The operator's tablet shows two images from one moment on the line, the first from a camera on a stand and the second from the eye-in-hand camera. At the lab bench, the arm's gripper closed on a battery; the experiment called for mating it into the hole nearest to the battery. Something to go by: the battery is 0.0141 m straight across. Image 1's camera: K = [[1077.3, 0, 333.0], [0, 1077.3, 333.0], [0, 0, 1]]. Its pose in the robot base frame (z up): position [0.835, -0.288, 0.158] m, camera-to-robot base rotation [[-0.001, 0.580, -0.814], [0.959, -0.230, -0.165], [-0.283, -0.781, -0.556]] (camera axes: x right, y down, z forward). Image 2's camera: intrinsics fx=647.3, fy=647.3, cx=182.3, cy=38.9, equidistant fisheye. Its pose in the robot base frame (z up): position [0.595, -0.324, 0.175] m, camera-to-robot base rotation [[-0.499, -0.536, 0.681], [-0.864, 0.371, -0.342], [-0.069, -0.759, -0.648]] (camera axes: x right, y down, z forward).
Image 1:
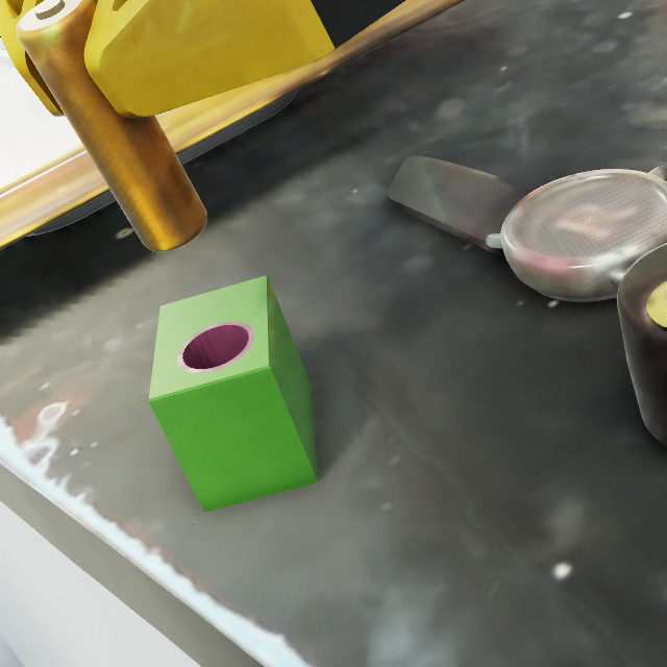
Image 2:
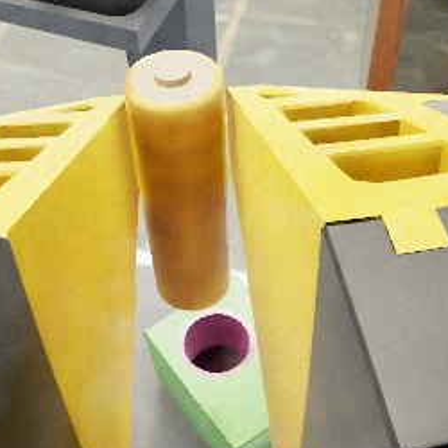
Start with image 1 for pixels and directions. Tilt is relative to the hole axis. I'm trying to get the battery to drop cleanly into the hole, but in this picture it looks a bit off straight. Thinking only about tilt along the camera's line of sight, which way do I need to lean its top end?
Away from the camera

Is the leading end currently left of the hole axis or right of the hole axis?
Right

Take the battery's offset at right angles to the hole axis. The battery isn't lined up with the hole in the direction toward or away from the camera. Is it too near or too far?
Too near

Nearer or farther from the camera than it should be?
nearer
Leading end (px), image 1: (176, 229)
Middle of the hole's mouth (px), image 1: (215, 346)
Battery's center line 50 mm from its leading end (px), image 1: (48, 6)
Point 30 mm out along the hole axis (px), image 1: (164, 230)
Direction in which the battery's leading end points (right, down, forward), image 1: [0.34, 0.70, 0.63]
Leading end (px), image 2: (193, 282)
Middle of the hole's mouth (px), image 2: (216, 342)
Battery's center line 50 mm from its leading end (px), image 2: (171, 70)
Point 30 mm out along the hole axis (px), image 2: (212, 283)
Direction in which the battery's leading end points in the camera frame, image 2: [0.07, 0.84, 0.54]
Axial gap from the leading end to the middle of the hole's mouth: 30.5 mm
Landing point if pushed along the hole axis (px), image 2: (201, 342)
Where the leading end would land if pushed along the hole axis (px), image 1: (228, 348)
